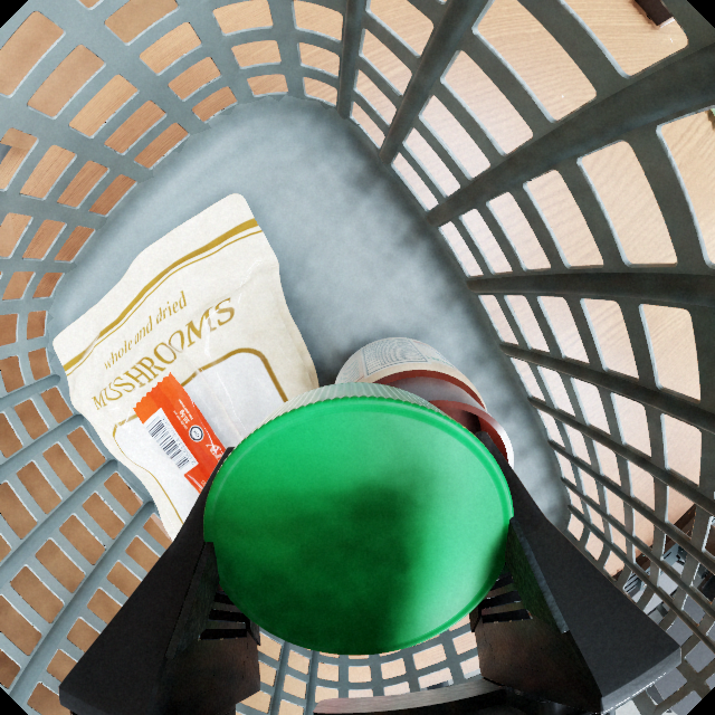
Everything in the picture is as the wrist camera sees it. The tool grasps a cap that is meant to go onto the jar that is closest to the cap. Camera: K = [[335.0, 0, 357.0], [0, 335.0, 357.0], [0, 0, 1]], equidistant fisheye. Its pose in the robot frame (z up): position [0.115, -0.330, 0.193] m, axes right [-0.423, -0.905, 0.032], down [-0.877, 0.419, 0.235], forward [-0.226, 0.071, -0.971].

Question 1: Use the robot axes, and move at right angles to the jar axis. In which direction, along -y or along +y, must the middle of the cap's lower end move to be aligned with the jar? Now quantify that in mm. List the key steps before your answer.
Move right ≈ 20.9 mm, along [-0.22, -0.98, 0.00]
Move to the far side ≈ 8.1 mm, along [-0.98, 0.22, 0.00]
y: 20.9 × -0.98 + 8.1 × 0.22 = -18.7 mm
=> 18.7 mm -y
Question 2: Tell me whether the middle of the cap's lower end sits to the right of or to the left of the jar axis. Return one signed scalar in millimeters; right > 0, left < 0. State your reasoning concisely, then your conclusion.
Leading end at (357, 507), jar at (427, 487)
Gap along the axis ≈ 12.3 mm
Pushed straight on, it lands at (355, 481)
Its miss has a component of 69.3 px left
Scale that way ≈ 3.32 px/mm
Offset = 69.3 / 3.32 = 20.9 mm
=> -20.9
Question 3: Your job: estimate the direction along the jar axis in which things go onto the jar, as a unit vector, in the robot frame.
[0.00, 0.00, -1.00]
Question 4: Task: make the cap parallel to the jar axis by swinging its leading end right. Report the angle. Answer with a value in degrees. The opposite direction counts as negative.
3
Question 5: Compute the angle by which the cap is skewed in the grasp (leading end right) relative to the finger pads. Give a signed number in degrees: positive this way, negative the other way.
-1
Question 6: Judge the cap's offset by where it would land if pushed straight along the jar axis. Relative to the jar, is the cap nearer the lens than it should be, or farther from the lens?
Nearer
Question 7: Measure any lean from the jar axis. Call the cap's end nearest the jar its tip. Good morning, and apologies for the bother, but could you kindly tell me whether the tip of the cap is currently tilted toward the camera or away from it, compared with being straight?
Away
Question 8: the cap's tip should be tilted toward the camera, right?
yes
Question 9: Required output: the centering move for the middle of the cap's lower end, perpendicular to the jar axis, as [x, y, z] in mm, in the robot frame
[-12.5, -18.6, 0.0]
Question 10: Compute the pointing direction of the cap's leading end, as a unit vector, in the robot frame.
[-0.21, 0.10, -0.97]
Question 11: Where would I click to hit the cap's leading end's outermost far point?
(382, 597)
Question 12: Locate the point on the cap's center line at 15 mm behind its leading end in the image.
(359, 535)
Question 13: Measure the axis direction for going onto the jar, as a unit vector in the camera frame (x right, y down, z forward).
[-0.03, -0.23, 0.97]
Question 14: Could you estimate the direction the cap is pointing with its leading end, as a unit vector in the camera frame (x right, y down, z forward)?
[-0.04, 0.00, 1.00]
